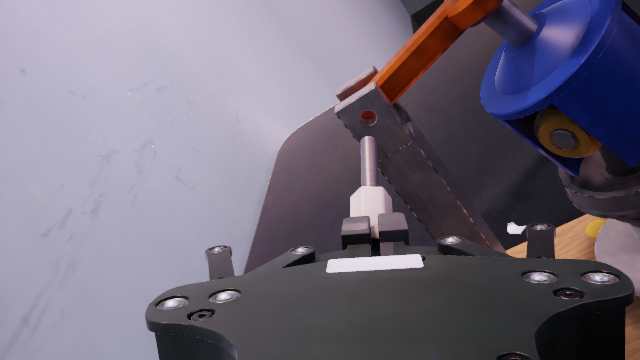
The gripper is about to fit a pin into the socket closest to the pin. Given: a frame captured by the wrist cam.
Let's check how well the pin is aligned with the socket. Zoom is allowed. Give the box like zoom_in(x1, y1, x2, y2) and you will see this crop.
zoom_in(310, 90, 450, 230)
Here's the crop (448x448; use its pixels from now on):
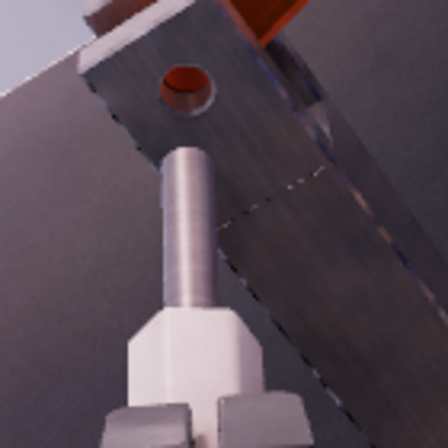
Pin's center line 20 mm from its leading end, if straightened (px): [190, 252]
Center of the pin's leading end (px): [187, 160]
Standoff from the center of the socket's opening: 18.2 mm
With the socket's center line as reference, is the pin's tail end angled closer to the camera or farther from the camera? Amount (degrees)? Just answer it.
14 degrees farther
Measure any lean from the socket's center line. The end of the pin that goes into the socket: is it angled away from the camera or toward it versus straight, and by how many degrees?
Toward the camera, 14°
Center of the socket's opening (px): [186, 89]
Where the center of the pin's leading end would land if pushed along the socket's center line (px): [185, 88]
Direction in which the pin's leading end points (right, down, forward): [0.04, -0.74, 0.67]
